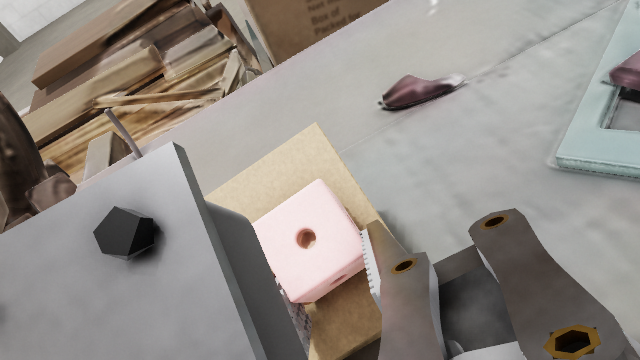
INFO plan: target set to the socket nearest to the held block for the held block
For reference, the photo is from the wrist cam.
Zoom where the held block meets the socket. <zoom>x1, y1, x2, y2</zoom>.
<zoom>220, 150, 420, 350</zoom>
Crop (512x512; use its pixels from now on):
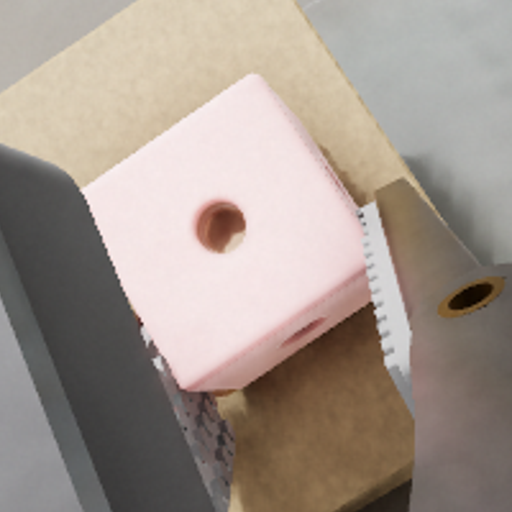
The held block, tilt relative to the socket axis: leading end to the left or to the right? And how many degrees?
Left, 1°
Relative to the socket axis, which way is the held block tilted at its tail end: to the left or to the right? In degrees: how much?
Right, 1°
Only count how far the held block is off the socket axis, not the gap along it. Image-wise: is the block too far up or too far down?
Too far up
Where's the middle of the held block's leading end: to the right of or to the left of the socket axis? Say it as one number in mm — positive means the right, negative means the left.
2.4
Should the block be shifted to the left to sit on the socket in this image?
Yes
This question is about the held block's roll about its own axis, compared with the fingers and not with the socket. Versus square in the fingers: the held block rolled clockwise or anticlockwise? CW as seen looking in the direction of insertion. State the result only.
Anticlockwise
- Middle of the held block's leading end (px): [267, 250]
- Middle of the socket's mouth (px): [252, 257]
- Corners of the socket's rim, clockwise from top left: [119, 227], [284, 118], [393, 288], [218, 402]
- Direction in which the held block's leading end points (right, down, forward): [0.21, 0.24, 0.95]
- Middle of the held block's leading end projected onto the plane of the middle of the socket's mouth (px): [268, 250]
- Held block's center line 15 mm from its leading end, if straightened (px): [244, 239]
